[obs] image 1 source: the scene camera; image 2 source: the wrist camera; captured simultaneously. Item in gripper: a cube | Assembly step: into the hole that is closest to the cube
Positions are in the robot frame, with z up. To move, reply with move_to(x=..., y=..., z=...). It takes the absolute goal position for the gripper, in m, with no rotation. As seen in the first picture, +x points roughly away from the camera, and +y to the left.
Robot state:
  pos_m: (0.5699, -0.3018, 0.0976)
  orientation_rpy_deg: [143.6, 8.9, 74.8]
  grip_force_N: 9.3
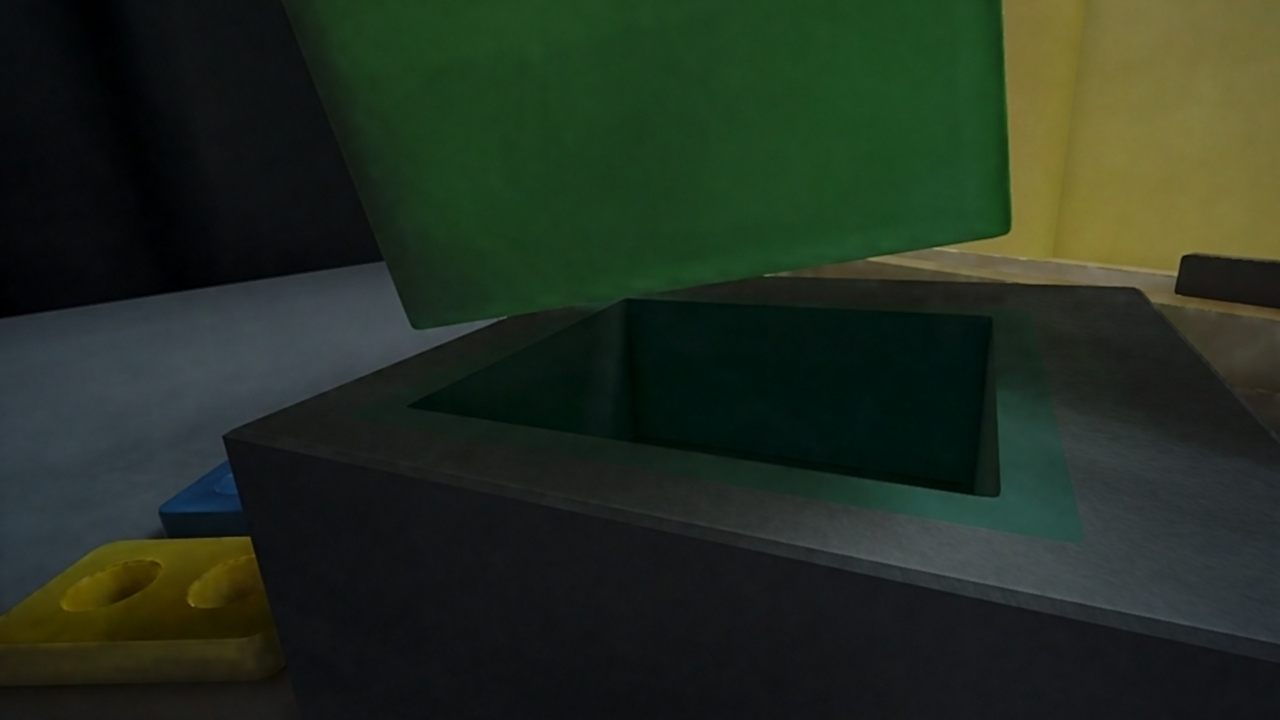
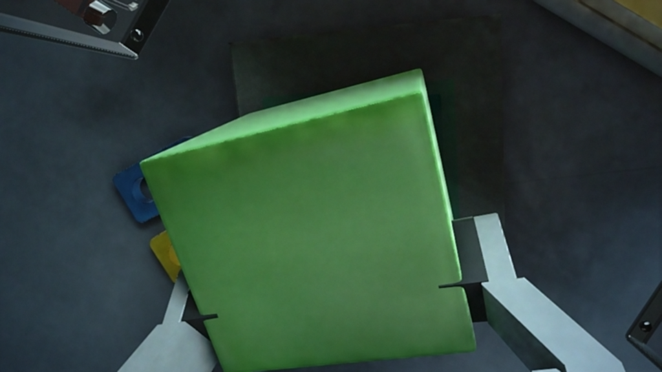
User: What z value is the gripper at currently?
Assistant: 0.0976

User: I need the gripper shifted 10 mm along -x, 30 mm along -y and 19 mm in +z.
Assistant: move_to(x=0.5599, y=-0.3318, z=0.1166)
